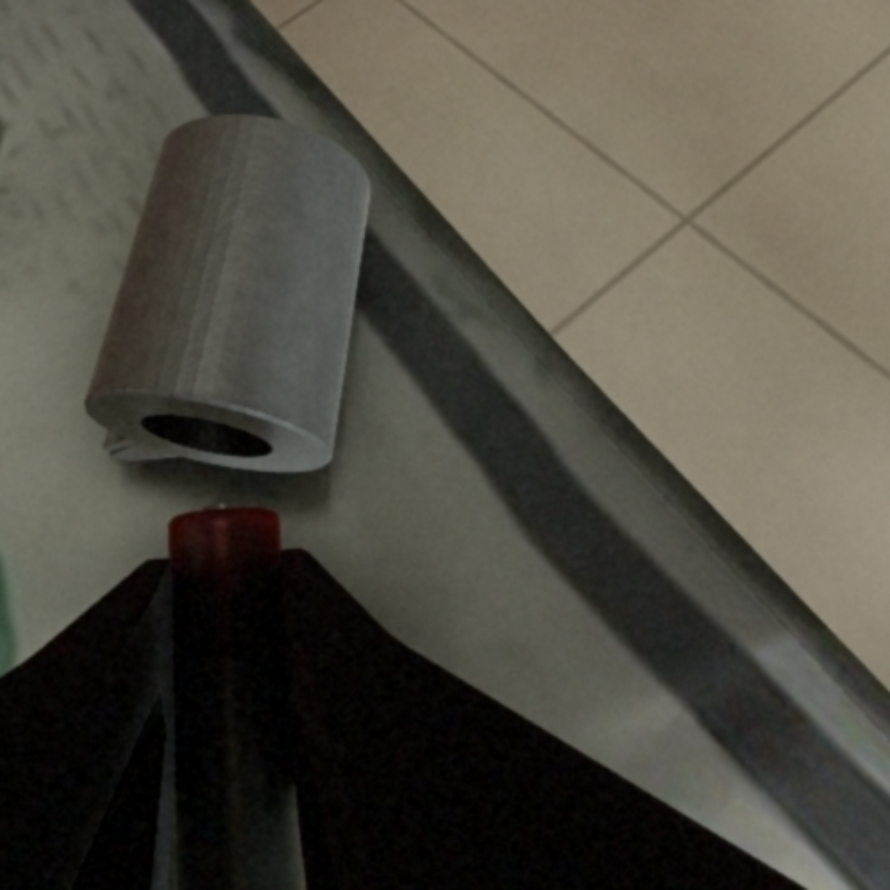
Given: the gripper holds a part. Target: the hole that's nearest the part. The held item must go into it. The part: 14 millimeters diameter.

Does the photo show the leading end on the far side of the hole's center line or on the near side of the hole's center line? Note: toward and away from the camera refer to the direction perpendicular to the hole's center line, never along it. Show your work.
Leading end at x=223, y=504, hole at x=206, y=437
Gap along the axis ≈ 8.3 mm
Pushed straight in, it lands at x=236, y=439
Its miss has a component of 4.1 px to the near side
Scale that way ≈ 1.75 px/mm
Offset = 4.1 / 1.75 = 2.3 mm
Answer: Near side

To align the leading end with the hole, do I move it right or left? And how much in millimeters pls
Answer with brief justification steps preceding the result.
Leading end at x=223, y=504, hole at x=206, y=437
Gap along the axis ≈ 8.3 mm
Pushed straight in, it lands at x=236, y=439
Its miss has a component of 30.1 px right
Scale that way ≈ 7.58 px/mm
Offset = 30.1 / 7.58 = 4.0 mm
Answer: 4.0 mm left

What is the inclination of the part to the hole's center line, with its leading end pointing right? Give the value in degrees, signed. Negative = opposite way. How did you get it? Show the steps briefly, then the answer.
Leading end at x=223, y=504
30 mm back along its center line: x=237, y=793
If it were straight, that would be at x=165, y=790
The difference has a component of 72.3 px right
At about 9.19 px/mm, that's 72.3 / 9.19 = 7.9 mm
Its back end leans asin(7.9 / 30) = 15° that way, so its leading end points left
Answer: -15
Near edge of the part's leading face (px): x=226, y=497
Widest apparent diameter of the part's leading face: 106 px
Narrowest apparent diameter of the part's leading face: 14 px
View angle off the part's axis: 83°
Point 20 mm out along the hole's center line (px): x=170, y=600
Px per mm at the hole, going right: 7.5
